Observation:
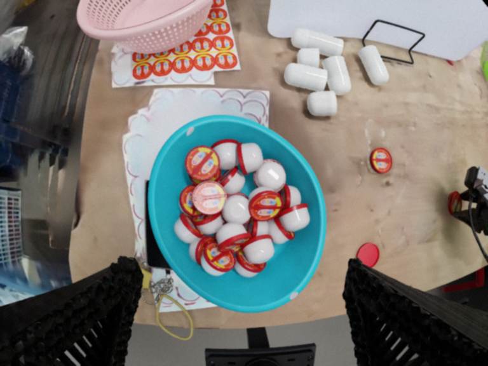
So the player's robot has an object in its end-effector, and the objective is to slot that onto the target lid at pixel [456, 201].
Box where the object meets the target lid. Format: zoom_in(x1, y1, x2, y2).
zoom_in(388, 160, 488, 260)
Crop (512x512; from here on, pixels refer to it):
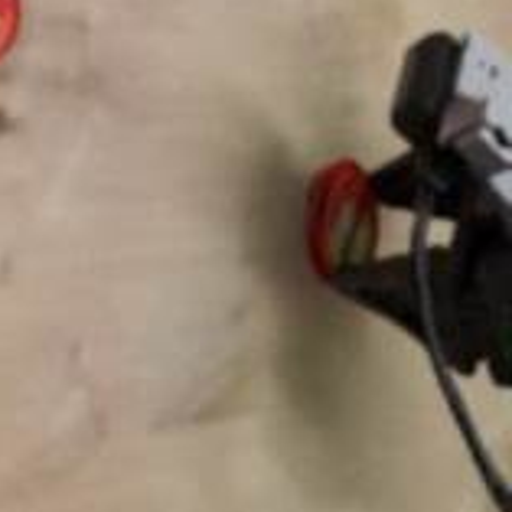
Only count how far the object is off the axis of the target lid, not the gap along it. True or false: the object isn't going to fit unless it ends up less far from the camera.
False
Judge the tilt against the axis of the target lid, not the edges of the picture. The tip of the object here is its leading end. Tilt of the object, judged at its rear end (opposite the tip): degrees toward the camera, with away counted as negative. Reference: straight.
-7°
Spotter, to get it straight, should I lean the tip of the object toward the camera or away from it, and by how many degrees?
Away from the camera, 7°
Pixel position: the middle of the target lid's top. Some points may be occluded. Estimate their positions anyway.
[348, 214]
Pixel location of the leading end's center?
[347, 231]
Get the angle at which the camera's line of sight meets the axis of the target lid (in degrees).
52
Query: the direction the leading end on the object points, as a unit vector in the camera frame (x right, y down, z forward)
[-0.14, 0.02, 0.99]
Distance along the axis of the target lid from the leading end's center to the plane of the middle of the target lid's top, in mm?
7 mm
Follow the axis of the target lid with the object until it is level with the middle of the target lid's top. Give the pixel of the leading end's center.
[337, 231]
